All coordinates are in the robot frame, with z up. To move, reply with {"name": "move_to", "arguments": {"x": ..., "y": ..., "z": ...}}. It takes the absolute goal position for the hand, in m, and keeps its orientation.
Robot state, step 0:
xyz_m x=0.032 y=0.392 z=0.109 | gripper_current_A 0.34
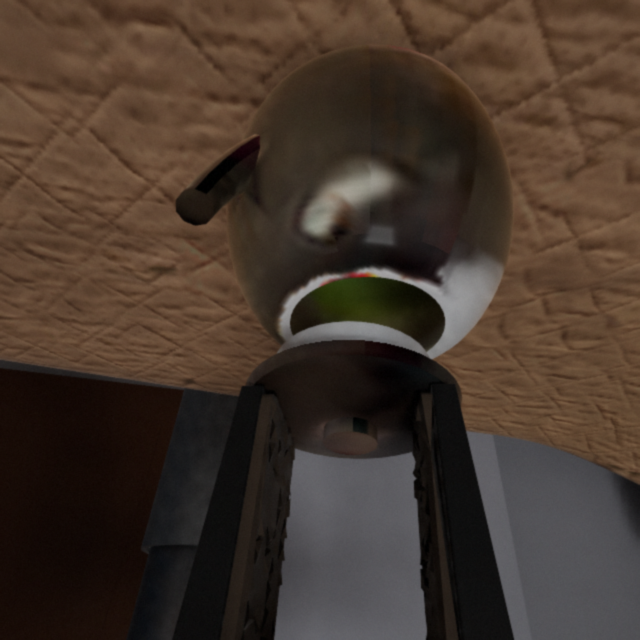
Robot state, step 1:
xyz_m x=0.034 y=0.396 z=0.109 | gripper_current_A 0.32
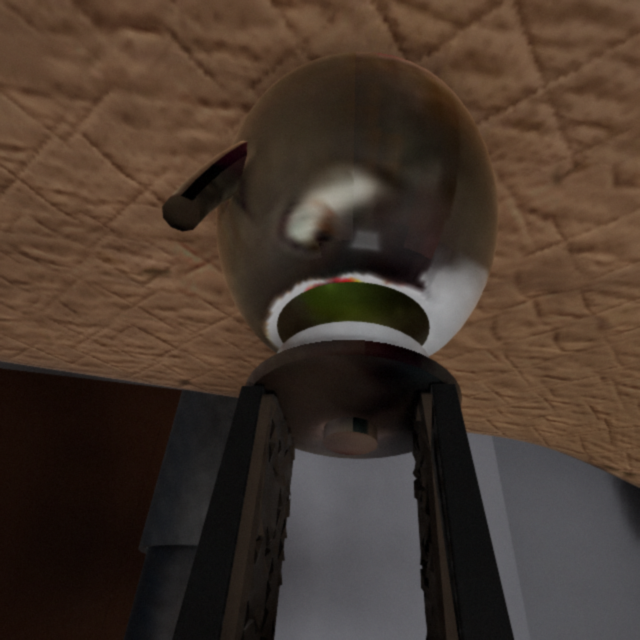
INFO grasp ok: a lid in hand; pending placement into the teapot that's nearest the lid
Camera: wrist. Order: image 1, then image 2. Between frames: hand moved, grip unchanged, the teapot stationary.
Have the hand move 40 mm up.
{"name": "move_to", "arguments": {"x": 0.034, "y": 0.396, "z": 0.149}}
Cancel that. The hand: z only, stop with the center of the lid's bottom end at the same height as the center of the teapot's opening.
{"name": "move_to", "arguments": {"x": 0.034, "y": 0.396, "z": 0.093}}
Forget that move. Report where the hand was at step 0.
x=0.032 y=0.392 z=0.109
